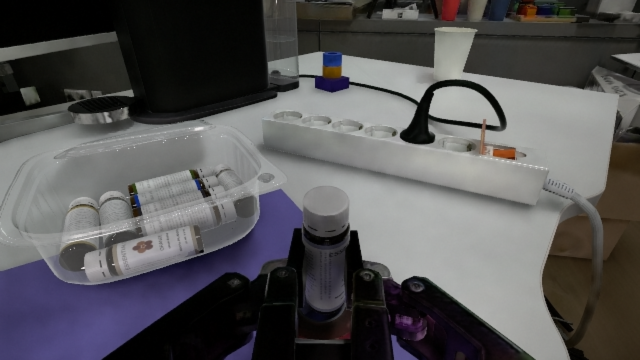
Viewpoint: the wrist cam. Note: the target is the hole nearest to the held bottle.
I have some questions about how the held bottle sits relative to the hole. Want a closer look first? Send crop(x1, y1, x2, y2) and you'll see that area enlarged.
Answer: crop(210, 140, 410, 340)
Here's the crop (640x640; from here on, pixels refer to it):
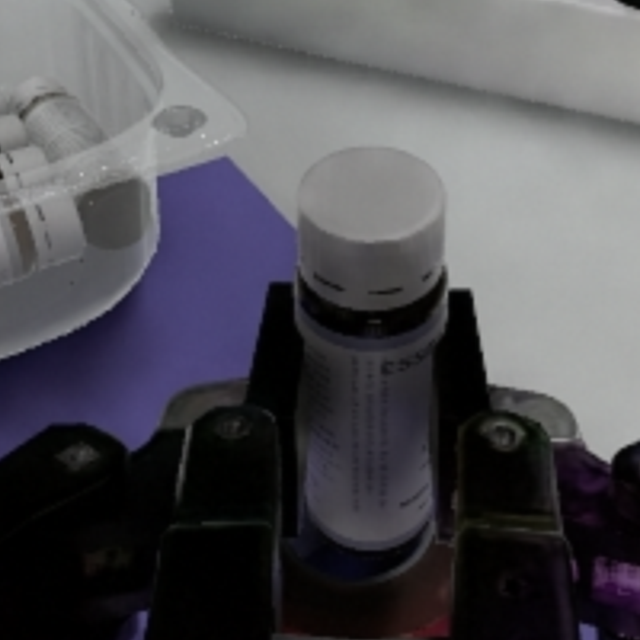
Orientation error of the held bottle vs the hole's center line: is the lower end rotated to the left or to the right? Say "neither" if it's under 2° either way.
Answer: neither
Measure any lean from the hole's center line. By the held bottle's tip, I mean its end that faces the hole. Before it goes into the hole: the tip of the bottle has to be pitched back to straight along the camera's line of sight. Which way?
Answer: Toward the lens
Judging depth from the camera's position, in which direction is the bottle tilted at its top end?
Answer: Toward the camera's position
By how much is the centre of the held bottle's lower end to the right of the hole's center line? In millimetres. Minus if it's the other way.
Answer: 2
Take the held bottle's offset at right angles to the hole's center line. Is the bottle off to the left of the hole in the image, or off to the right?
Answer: It's off to the right.
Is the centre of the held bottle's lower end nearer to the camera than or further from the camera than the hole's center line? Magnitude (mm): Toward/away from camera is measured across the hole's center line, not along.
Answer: further, 1 mm
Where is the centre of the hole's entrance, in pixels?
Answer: (357, 514)
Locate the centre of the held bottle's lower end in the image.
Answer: (370, 503)
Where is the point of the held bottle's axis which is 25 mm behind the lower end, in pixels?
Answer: (370, 419)
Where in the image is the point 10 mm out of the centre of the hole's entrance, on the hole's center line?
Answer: (357, 477)
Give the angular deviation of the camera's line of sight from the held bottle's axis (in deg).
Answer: 33°
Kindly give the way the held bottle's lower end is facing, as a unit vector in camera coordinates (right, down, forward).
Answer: [0.01, 0.80, 0.61]
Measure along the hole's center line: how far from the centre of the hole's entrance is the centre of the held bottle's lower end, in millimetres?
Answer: 2 mm
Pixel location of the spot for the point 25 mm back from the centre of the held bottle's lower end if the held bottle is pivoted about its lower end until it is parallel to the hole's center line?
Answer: (371, 406)
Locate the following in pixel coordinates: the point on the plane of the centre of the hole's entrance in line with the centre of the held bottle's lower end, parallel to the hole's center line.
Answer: (370, 511)
